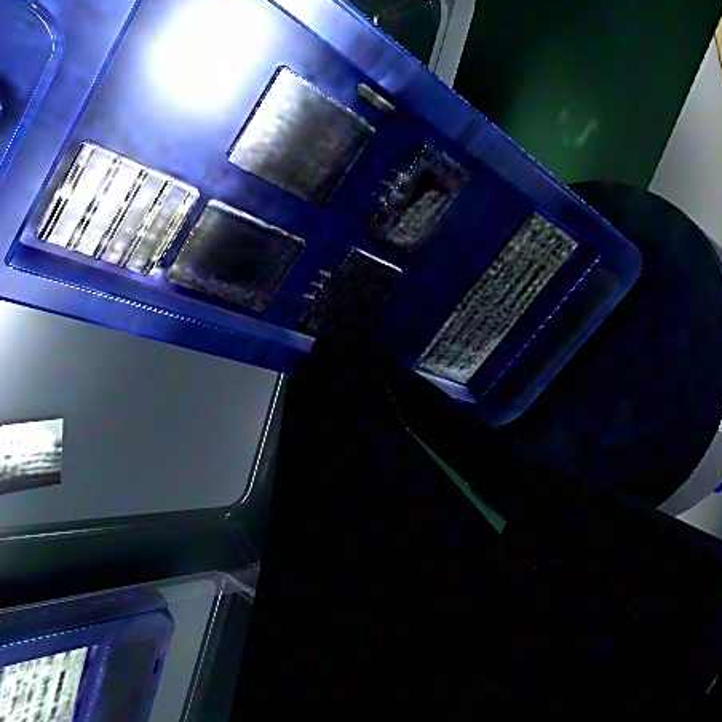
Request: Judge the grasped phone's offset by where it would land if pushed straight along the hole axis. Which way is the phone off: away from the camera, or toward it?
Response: toward
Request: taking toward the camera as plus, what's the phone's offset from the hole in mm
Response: +4 mm
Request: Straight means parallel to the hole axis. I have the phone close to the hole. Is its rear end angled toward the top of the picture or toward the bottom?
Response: Top
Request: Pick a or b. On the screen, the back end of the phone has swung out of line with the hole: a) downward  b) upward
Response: b
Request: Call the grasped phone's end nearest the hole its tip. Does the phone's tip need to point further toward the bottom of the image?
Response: No
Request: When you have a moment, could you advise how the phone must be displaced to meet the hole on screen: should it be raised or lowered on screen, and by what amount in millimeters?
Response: Lowered, 4 mm
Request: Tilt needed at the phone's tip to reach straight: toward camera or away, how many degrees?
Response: Away, 5°
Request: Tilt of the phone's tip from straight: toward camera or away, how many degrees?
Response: Toward, 5°
